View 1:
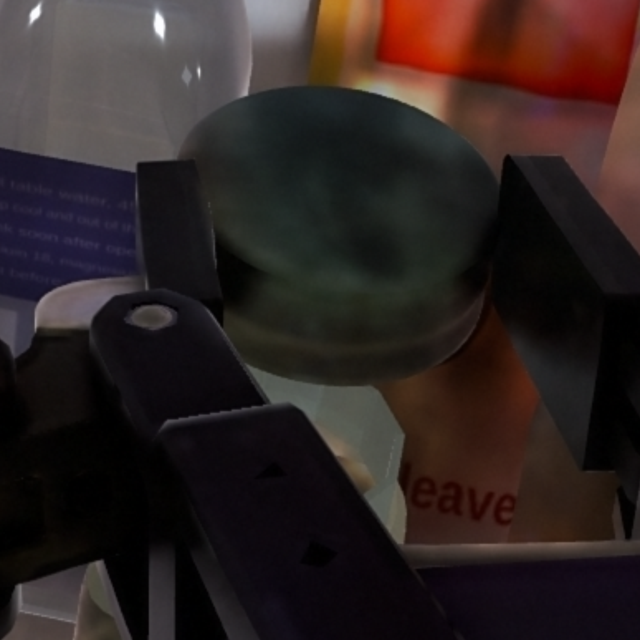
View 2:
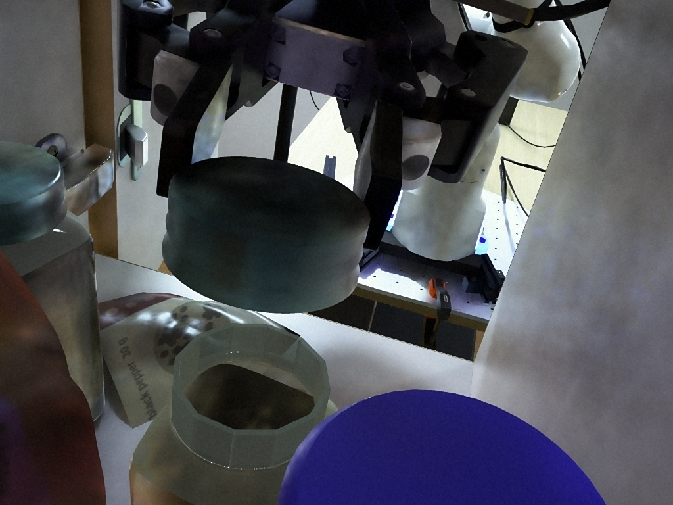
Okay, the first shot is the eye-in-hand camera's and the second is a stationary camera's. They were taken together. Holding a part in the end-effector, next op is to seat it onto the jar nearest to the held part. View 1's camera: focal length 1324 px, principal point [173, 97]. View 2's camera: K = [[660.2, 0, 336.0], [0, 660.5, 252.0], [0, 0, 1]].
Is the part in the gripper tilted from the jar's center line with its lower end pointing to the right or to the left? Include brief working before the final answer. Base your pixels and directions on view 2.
Lower end at [263, 258]
10 mm back along its center line: [270, 219]
If it were straight, that would be at [267, 221]
The difference has a component of 2.0 px to the right
At about 4.61 px/mm, that's 2.0 / 4.61 = 0.4 mm
Its rear end leans asin(0.4 / 10) = 2° that way, so its lower end points to the left
=> Left
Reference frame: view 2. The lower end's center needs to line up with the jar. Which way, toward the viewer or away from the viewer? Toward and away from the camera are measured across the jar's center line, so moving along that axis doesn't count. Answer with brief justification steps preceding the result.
View 2: lower end at [263, 258], jar at [252, 373]
View 1: lower end at [321, 266], jar at [276, 424]
Let g be the gap along the axis, d the offset away from view 2's camera, and s the offset to the right in view 2
s ≈ -1.1 mm
In view 2 it looks 25.6 mm out along the axis: 0.72 g + 0.7 d = 25.6
In view 1 it looks 22.0 mm out along the axis: 0.76 g - 0.62 d - 0.2 s = 22.0
Solving: g = 31.8 mm, d = 3.9 mm
=> Toward
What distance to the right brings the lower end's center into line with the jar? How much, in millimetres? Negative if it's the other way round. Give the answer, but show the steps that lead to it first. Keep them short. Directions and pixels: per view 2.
Lower end at [263, 258], jar at [252, 373]
Gap along the axis ≈ 31.9 mm
Pushed straight on, it lands at [249, 362]
Its miss has a component of 4.6 px to the left
Scale that way ≈ 4.03 px/mm
Offset = 4.6 / 4.03 = 1.1 mm
=> 1.1
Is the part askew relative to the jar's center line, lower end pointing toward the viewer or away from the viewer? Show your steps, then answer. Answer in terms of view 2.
If it were straight, the part would be seen about 56° from end-on
It's seen about 62° from end-on
Its rear end leans 62 - 56 = 6° away from the viewer, so its lower end points toward the viewer
=> Toward
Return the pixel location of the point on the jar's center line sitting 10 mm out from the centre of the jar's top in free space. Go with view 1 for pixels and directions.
[285, 372]
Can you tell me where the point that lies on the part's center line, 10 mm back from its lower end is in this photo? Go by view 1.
[332, 210]
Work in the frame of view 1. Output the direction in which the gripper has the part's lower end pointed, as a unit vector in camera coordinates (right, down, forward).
[-0.07, 0.83, 0.56]
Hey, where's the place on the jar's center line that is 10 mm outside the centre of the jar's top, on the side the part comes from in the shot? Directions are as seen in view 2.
[256, 343]
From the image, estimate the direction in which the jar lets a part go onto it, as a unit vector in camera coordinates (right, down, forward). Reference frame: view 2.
[-0.16, 0.82, 0.54]
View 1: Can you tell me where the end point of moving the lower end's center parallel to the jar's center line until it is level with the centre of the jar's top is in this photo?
[289, 442]
